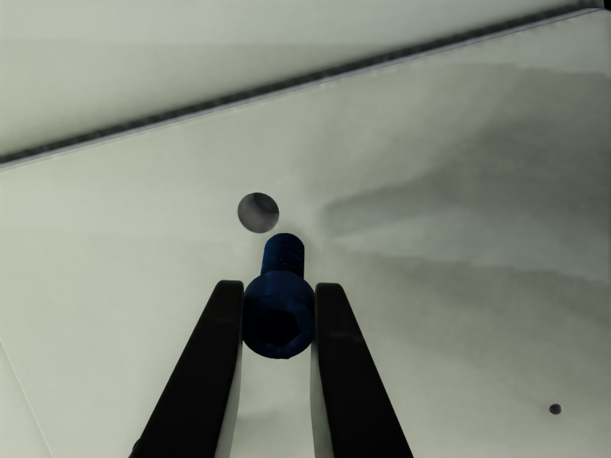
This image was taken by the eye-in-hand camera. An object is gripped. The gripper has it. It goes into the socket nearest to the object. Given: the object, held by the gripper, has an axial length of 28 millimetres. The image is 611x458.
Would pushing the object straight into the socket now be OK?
No. Tilt the object's rear end 9° left and 5° up in the image, pivoting on its leading end. Shift the object 8 mm left and 4 mm up in the image. Then slide it straight in.
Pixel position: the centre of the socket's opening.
(258, 213)
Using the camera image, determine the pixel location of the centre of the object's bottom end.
(284, 250)
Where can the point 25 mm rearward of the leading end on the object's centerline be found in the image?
(278, 316)
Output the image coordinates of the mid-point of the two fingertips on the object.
(272, 294)
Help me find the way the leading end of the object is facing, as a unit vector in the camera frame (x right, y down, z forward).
[0.01, -0.41, 0.91]
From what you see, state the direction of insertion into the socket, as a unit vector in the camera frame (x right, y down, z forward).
[0.16, -0.32, 0.93]
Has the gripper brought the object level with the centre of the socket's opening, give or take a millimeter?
No
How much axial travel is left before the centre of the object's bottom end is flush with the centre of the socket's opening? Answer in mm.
10 mm
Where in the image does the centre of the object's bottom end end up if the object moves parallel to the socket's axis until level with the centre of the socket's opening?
(293, 234)
